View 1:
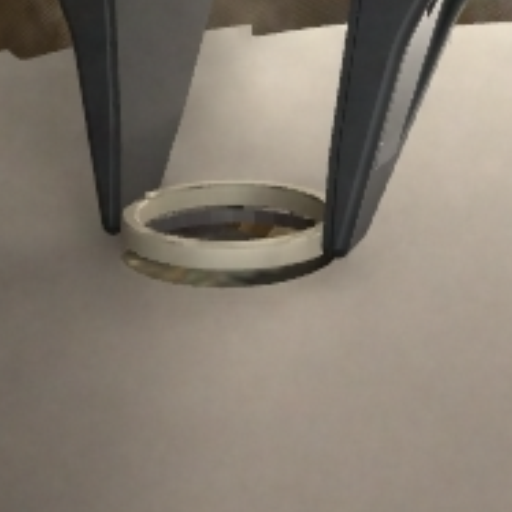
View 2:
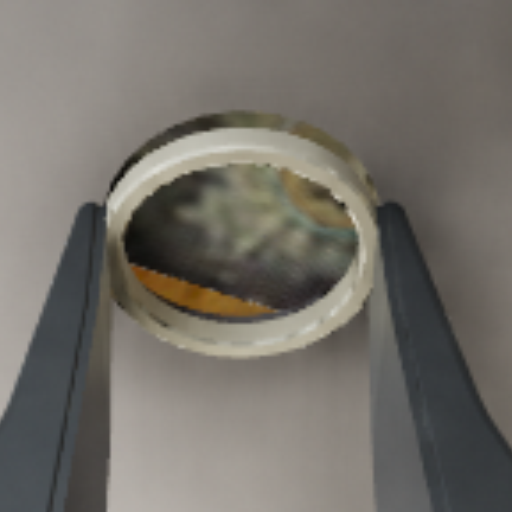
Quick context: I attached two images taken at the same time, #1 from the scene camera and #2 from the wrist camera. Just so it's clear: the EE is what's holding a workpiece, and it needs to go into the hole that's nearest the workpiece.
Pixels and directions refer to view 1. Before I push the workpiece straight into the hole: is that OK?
Yes. It's lined up and straight, so slide it straight in.
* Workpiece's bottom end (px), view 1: (229, 233)
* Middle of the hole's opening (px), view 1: (227, 245)
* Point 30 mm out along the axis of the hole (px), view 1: (229, 30)
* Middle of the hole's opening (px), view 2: (241, 225)
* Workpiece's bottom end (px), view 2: (240, 237)
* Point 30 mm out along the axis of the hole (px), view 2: (248, 435)
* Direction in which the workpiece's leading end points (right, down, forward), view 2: [0.00, -0.55, 0.84]
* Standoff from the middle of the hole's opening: 2 mm
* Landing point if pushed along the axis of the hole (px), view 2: (240, 227)
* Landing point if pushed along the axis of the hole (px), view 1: (229, 245)
